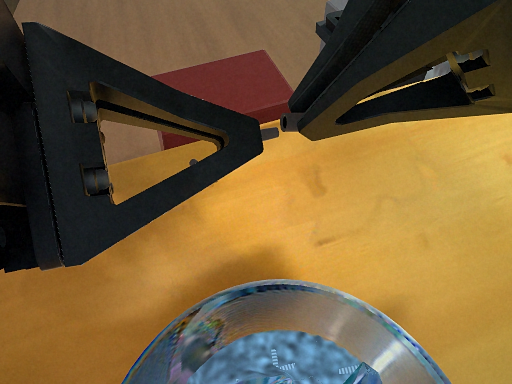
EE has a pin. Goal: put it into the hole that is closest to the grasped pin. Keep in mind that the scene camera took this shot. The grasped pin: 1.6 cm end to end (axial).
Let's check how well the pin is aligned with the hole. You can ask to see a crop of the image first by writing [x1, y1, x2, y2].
[230, 70, 330, 170]
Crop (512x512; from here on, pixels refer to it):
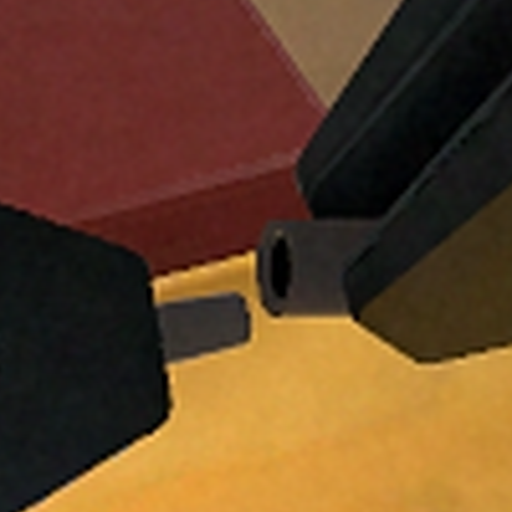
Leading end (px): [240, 318]
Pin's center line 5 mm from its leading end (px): [187, 329]
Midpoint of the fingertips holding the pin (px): [126, 351]
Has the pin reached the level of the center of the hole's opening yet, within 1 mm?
No
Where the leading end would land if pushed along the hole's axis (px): [281, 317]
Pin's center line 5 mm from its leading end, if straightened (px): [185, 319]
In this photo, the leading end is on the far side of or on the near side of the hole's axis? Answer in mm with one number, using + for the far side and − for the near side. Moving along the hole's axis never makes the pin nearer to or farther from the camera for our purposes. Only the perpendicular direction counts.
-1.4
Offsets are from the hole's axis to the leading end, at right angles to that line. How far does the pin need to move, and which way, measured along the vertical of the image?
4.1 mm toward the top
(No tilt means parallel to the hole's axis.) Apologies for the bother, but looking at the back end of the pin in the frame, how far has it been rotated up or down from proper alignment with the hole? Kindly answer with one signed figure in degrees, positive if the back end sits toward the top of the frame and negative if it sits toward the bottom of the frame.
-9°
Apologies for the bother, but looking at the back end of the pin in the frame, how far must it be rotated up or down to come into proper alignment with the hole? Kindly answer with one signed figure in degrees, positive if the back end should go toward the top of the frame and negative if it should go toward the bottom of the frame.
+9°
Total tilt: 10°
